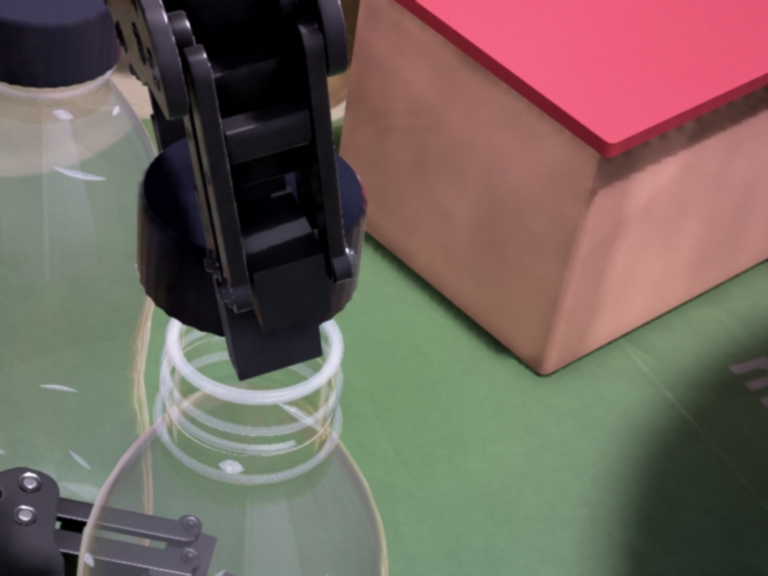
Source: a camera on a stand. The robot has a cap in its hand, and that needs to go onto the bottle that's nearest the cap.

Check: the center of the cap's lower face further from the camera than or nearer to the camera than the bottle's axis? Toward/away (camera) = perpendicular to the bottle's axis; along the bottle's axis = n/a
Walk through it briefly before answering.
Bottom at (249, 266), bottle at (255, 336)
Gap along the axis ≈ 15.7 mm
Pushed straight on, it lands at (243, 331)
Its miss has a component of 4.0 px further from the camera
Scale that way ≈ 3.5 px/mm
Offset = 4.0 / 3.5 = 1.1 mm
So: further
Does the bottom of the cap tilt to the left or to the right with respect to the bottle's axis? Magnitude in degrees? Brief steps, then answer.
Bottom at (249, 266)
10 mm back along its center line: (251, 222)
If it were straight, that would be at (252, 223)
The difference has a component of 1.1 px to the left
At about 5.64 px/mm, that's 1.1 / 5.64 = 0.2 mm
Its rear end leans asin(0.2 / 10) = 1° that way, so its bottom points to the right
So: right, 1°
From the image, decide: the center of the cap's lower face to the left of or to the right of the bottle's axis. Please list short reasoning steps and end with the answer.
Bottom at (249, 266), bottle at (255, 336)
Gap along the axis ≈ 15.7 mm
Pushed straight on, it lands at (243, 331)
Its miss has a component of 12.0 px to the left
Scale that way ≈ 5.33 px/mm
Offset = 12.0 / 5.33 = 2.3 mm
So: left
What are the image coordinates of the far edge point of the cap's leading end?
(255, 201)
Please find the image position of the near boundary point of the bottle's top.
(250, 397)
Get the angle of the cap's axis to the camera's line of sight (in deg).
51°
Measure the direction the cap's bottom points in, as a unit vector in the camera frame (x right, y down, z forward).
[-0.10, 0.77, 0.63]
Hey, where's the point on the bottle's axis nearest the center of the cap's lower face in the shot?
(261, 271)
